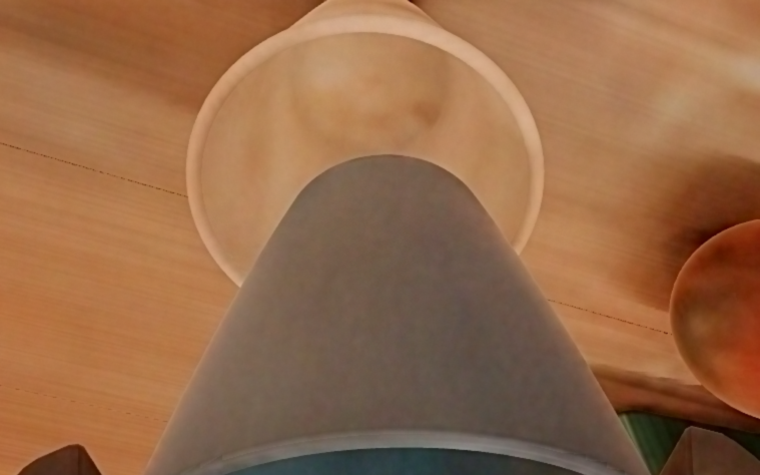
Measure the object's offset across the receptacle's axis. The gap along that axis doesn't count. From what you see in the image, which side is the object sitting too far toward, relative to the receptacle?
The right
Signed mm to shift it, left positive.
5.2 mm
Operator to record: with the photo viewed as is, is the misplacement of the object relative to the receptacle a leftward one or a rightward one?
Rightward
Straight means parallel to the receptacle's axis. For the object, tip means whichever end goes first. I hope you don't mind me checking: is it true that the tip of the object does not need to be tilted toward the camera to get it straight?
Yes
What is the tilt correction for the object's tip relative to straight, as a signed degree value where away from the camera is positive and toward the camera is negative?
+6°
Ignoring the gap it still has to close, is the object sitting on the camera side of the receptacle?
No
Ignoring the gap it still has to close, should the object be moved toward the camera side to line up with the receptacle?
Yes
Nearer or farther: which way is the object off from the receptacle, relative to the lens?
Farther
